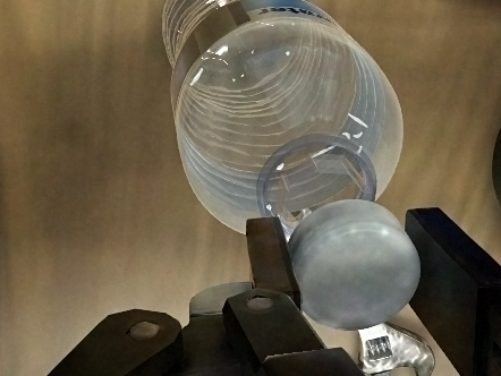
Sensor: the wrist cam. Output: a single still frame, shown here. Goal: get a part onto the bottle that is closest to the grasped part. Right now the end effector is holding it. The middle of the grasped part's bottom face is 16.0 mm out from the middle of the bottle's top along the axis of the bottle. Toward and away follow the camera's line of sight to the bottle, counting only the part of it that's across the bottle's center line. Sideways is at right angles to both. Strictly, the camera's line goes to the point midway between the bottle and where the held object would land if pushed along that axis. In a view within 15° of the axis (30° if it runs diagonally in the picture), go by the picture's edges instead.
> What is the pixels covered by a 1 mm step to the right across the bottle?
4.3
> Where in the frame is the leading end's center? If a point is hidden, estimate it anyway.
(345,253)
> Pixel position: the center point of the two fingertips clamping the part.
(342,252)
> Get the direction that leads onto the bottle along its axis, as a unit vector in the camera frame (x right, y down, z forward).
[-0.07, -0.44, 0.90]
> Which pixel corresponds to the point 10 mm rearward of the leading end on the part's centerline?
(356,280)
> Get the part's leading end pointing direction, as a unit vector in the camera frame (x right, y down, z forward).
[-0.05, -0.48, 0.88]
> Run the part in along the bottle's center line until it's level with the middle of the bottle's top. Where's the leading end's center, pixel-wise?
(329,217)
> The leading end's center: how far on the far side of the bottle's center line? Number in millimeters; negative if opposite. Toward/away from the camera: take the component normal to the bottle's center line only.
2.7
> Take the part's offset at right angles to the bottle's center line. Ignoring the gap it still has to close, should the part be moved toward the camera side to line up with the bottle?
Yes
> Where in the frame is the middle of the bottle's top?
(326,207)
